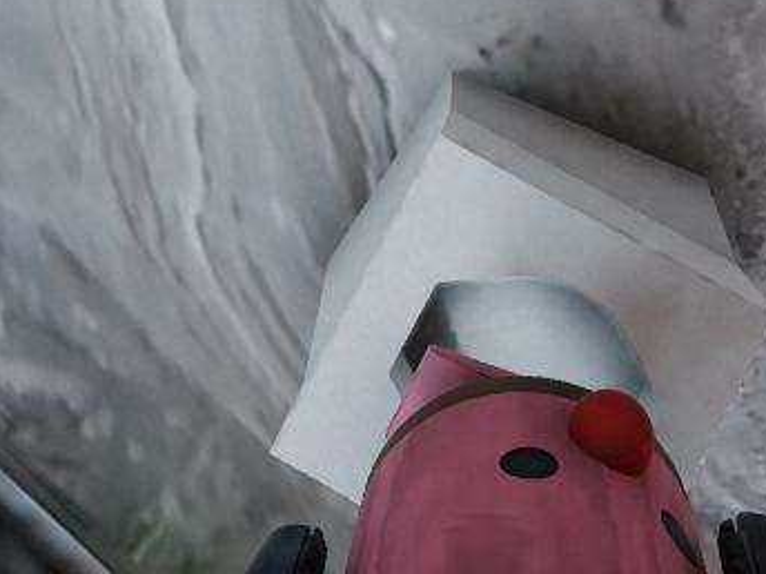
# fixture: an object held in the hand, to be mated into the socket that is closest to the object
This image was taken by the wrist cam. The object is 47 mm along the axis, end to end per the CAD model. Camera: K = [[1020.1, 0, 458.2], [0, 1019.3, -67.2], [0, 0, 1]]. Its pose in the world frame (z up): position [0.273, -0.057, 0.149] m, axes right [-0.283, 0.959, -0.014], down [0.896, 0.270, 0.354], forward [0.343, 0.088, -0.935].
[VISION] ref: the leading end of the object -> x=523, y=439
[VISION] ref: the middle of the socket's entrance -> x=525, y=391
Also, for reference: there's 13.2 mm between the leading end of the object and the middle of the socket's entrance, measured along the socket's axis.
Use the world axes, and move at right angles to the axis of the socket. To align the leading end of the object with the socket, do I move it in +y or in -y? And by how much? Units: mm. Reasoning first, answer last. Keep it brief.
Move right ≈ 0.5 mm, along [-0.34, 0.94, 0.01]
Move away from the camera ≈ -0.3 mm, along [0.86, 0.31, 0.40]
y: 0.5 × 0.94 + -0.3 × 0.31 = 0.4 mm
Answer: +y, 0.4 mm
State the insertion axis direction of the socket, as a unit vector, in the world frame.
[0.37, 0.14, -0.92]
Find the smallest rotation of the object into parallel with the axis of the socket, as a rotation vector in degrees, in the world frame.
[2, -8, -1]
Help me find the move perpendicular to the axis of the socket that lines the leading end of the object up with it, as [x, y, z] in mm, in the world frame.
[-0.4, 0.4, -0.1]
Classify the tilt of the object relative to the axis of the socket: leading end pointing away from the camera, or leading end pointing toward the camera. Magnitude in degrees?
Toward, 8°
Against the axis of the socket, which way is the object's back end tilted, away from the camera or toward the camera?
Away
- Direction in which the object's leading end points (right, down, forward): [0.06, -0.09, 0.99]
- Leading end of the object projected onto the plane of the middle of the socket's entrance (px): x=521, y=393
